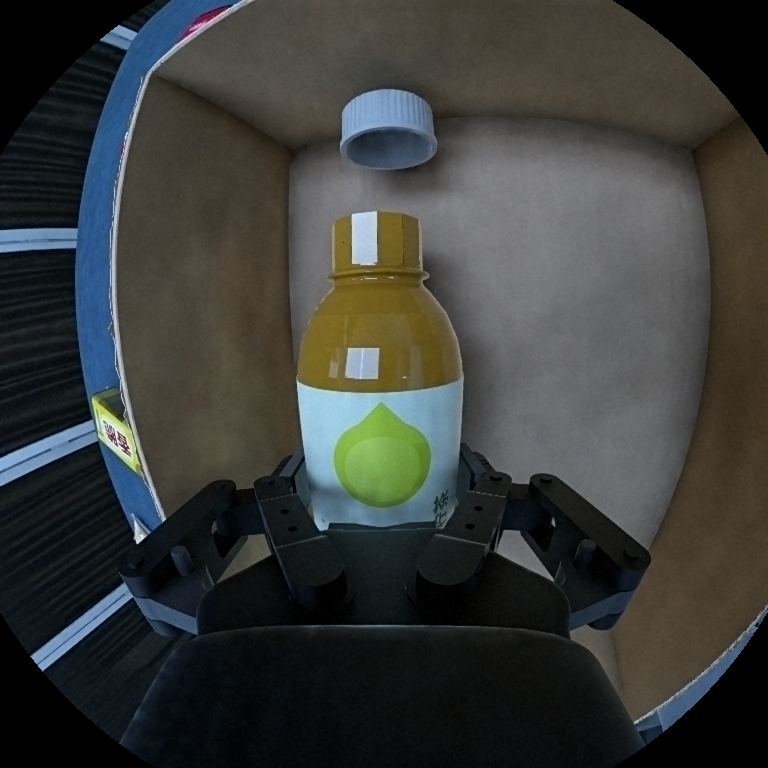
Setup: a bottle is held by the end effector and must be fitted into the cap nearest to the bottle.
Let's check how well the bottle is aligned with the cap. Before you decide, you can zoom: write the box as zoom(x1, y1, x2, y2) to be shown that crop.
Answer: zoom(120, 20, 570, 470)
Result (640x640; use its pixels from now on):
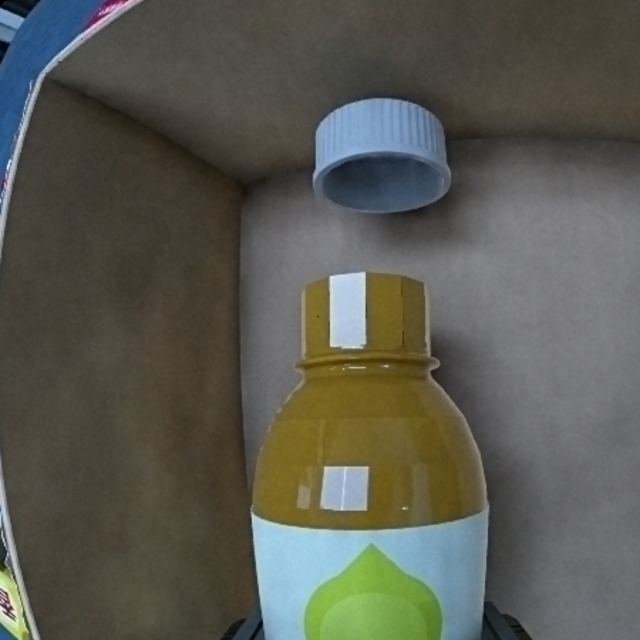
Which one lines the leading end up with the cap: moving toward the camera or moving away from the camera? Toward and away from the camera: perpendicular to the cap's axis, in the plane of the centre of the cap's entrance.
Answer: away
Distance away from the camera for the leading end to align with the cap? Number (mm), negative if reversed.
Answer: +3
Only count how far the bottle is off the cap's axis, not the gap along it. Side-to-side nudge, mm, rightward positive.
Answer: 6 mm
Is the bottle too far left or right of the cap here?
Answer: left
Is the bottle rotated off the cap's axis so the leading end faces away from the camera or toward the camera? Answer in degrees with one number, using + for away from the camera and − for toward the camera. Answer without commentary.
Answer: +1
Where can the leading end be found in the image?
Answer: (365, 291)
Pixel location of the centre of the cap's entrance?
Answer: (382, 185)
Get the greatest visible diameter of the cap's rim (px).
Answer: 123
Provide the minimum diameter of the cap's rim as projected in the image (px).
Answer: 55
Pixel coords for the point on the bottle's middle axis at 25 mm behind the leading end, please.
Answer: (367, 377)
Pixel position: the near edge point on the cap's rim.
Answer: (382, 155)
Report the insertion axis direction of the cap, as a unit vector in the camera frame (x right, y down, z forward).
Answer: [-0.03, -0.97, -0.24]
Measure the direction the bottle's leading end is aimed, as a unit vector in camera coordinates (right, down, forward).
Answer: [-0.02, -0.97, -0.23]
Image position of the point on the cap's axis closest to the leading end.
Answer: (386, 293)
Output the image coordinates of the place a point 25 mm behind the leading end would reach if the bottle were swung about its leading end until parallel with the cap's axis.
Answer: (367, 377)
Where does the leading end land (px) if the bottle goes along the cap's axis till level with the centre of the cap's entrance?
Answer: (361, 181)
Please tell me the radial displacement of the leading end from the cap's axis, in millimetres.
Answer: 7
